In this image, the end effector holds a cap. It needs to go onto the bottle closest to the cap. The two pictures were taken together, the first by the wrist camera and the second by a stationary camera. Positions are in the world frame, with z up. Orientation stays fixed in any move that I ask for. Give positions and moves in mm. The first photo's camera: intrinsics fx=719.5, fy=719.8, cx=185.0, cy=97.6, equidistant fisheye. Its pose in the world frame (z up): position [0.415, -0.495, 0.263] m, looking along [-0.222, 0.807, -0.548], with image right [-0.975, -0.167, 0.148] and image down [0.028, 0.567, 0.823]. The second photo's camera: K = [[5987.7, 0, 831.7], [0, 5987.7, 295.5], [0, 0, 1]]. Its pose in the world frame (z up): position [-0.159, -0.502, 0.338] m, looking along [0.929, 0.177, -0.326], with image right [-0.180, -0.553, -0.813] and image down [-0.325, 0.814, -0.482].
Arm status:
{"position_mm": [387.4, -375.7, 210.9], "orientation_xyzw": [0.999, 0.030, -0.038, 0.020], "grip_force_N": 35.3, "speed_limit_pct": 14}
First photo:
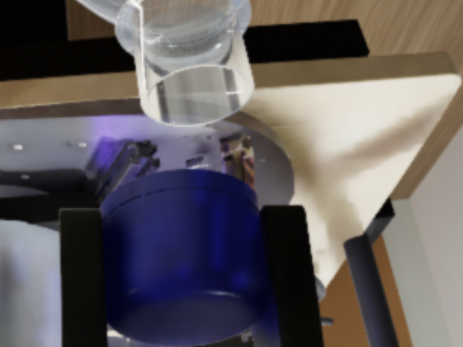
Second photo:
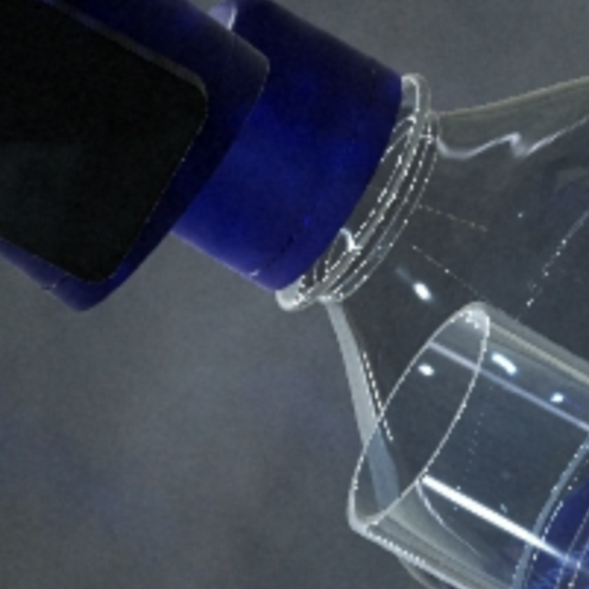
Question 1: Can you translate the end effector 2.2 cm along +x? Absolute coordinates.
[409.4, -375.7, 210.9]

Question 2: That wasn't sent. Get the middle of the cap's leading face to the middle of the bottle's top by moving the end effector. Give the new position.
[377.9, -370.4, 180.4]
